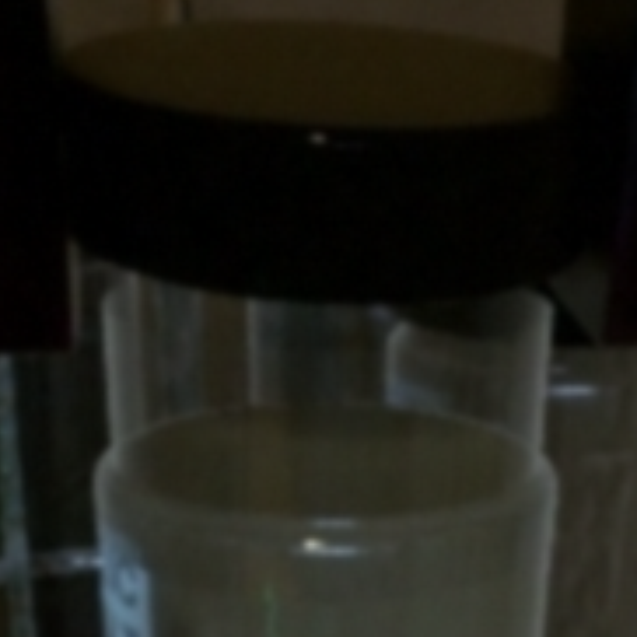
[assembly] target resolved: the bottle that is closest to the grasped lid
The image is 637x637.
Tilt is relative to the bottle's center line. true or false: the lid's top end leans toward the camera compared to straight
true
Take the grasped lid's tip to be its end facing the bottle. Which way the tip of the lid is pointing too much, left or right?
It points too much to the left.
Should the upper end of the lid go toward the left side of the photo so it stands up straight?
Yes
